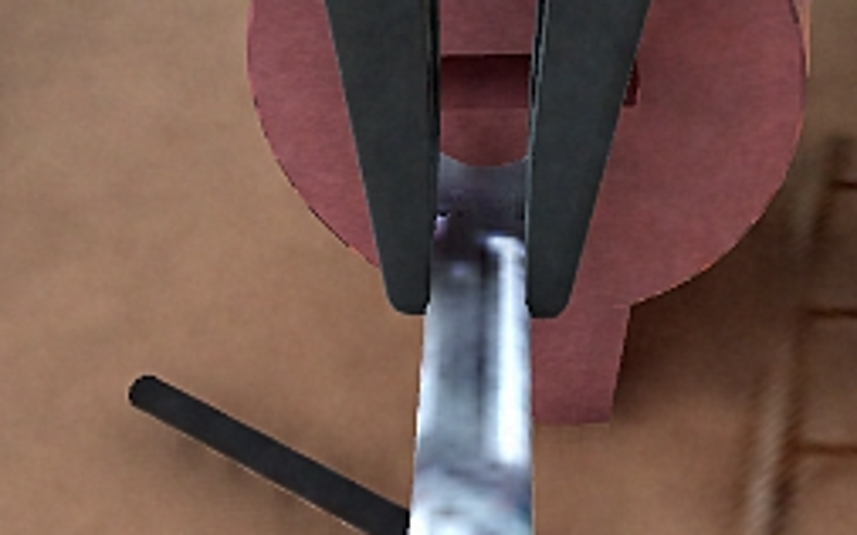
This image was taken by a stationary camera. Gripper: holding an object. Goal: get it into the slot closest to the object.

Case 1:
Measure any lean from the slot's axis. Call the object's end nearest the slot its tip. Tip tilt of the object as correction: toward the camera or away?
As correction, the tip should be tilted 6° toward the camera.
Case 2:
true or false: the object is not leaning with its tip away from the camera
false
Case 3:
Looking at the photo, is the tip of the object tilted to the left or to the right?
To the left.
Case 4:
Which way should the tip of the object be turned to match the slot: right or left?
Right
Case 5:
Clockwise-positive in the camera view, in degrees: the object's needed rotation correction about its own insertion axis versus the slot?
-8°
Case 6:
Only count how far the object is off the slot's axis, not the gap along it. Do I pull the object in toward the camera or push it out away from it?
Pull it in toward the camera, 5 mm.
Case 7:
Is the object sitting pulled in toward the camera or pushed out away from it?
Pushed out away from the camera, 5 mm.
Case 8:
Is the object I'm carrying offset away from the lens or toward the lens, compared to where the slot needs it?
It's offset away from the lens.
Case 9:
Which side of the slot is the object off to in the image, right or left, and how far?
Left, 3 mm
